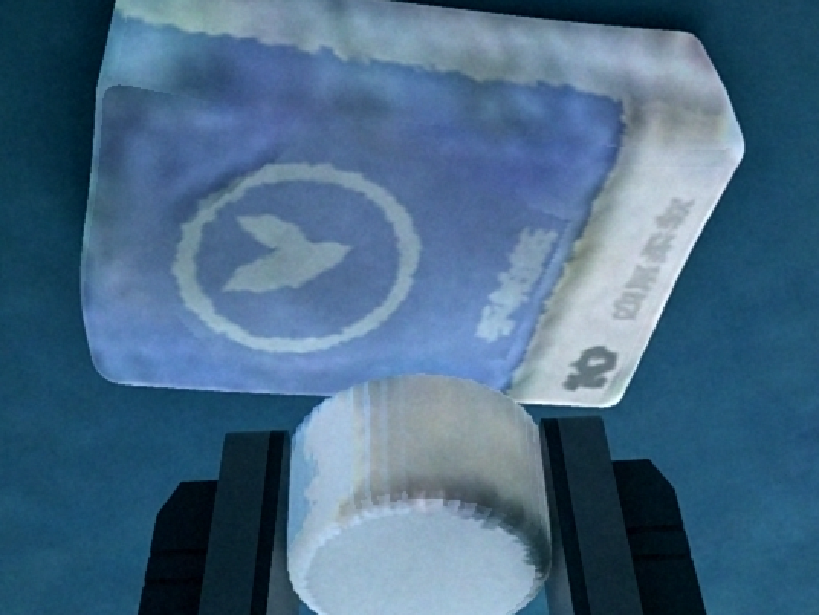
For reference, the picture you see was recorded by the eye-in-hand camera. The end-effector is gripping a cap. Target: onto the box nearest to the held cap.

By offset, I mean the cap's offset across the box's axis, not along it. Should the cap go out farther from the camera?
No
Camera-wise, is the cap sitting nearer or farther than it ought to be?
farther
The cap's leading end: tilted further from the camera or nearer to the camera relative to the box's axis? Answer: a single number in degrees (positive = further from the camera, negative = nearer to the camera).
3
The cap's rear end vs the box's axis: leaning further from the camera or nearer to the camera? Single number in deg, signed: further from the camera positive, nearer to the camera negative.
-3
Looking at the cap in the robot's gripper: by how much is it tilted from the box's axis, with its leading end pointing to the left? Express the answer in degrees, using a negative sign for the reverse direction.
-3
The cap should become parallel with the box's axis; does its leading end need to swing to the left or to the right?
left
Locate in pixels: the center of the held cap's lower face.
(416, 454)
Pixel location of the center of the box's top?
(396, 279)
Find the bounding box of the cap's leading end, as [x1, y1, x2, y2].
[288, 371, 542, 527]
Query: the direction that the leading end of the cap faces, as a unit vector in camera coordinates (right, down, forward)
[-0.05, -0.74, 0.67]
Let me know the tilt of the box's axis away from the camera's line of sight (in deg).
49 deg
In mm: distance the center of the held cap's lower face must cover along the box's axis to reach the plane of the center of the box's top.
23 mm
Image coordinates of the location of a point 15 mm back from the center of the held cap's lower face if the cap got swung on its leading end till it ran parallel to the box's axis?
(428, 566)
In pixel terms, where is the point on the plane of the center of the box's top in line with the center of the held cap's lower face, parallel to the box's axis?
(400, 304)
